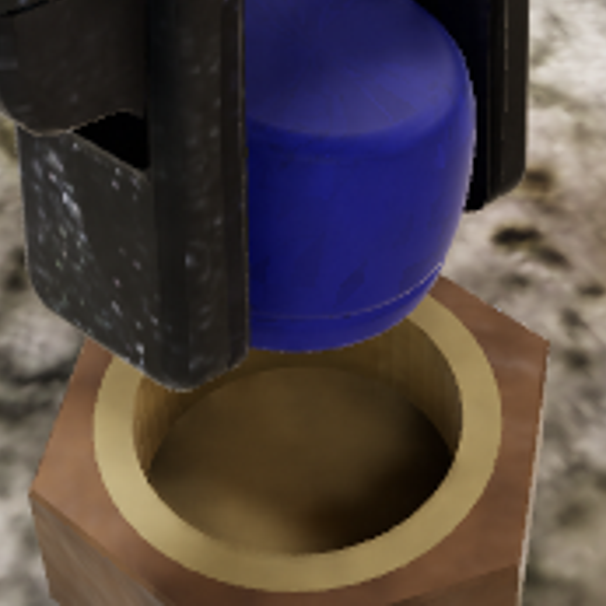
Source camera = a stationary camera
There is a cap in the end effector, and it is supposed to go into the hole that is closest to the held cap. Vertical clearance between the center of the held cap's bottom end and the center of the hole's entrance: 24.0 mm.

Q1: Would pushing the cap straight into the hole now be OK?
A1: Not yet. Swing the cap's top 10 degrees to the left and 4 degrees nearer to the camera, pivoting on its bottom. Shift the cap 0.1 cm to the right and 0.1 cm nearer to the camera. Then push it straight in.
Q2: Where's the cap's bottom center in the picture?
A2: (275, 238)
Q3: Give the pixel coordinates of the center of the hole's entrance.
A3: (296, 411)
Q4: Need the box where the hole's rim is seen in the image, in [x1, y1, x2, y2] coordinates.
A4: [131, 285, 462, 555]
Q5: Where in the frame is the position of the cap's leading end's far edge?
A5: (267, 131)
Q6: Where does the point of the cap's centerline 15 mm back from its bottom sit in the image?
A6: (296, 112)
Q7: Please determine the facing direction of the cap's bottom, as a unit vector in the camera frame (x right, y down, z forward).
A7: [-0.13, 0.79, 0.60]
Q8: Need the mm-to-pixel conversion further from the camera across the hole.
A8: 8.2
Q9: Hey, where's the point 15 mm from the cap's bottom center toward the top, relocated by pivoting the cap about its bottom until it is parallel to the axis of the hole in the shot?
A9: (267, 120)
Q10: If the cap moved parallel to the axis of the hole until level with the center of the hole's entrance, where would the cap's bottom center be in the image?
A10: (285, 401)
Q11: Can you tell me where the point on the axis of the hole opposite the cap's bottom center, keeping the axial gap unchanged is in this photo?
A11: (287, 248)
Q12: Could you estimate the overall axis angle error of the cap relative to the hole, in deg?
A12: 10
